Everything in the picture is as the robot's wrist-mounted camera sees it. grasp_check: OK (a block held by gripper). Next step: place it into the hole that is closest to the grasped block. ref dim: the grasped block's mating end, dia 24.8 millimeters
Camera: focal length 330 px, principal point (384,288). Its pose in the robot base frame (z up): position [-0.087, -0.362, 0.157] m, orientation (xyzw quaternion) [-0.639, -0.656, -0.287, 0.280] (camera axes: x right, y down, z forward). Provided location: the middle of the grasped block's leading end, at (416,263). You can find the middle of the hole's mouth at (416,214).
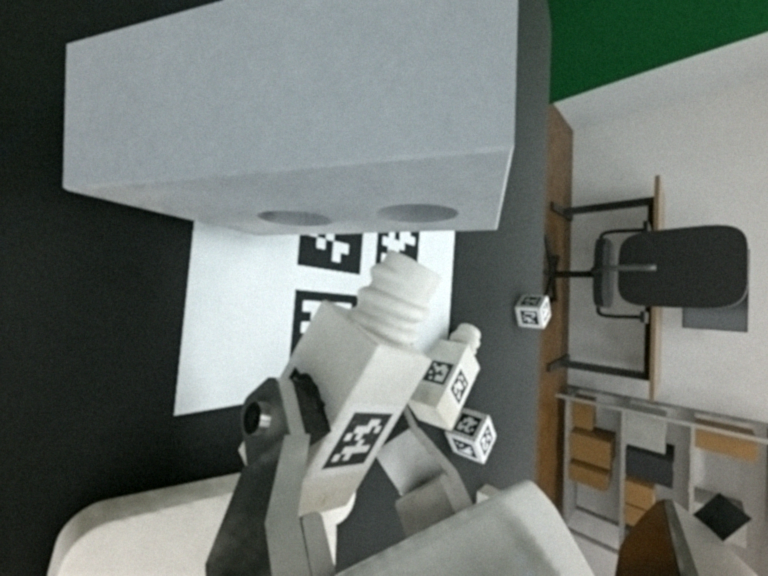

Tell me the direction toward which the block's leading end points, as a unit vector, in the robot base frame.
[-0.88, 0.28, 0.38]
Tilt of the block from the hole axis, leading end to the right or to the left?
right
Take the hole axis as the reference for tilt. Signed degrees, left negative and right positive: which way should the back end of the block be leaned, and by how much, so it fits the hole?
+28°
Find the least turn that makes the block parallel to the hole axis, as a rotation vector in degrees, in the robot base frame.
[0, -23, 17]
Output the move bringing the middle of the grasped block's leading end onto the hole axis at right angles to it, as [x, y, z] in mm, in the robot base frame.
[0.0, -1.5, 0.9]
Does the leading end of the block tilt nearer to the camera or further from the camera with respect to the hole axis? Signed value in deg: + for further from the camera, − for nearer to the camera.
0
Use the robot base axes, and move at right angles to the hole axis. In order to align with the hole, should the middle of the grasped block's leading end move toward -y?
yes
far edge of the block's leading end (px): (415,265)
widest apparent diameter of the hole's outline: 83 px
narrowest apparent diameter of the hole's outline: 19 px
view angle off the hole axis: 77°
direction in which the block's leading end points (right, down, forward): [0.49, -0.87, -0.05]
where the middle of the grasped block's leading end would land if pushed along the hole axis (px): (417,215)
